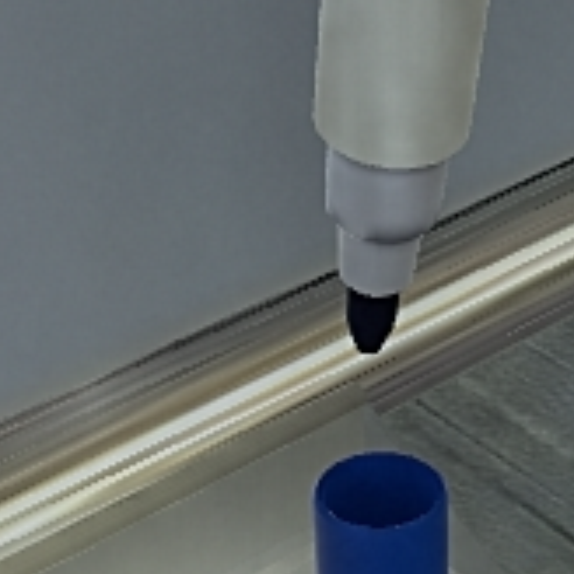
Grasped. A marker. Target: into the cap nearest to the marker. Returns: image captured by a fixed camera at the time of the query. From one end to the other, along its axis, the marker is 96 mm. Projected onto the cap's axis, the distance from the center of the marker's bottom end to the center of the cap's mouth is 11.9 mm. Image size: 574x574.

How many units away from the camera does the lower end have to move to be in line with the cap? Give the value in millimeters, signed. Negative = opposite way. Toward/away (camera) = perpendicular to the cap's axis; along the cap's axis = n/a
-2
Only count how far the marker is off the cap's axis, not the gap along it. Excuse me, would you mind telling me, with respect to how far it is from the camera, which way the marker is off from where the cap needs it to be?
Too far from the camera
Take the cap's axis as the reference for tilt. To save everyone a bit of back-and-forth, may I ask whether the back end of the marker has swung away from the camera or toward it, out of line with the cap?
Toward
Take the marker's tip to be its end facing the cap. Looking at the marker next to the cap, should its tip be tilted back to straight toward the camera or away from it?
Its tip should be tilted back toward the camera.
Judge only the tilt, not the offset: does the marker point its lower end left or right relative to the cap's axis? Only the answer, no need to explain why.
left
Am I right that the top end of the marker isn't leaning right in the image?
No
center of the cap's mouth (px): x=380, y=490
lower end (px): x=367, y=351
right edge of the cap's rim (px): x=437, y=489
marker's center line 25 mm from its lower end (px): x=397, y=65
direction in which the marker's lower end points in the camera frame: [-0.08, 0.75, 0.66]
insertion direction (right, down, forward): [0.01, 0.82, 0.58]
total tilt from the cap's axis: 8 degrees
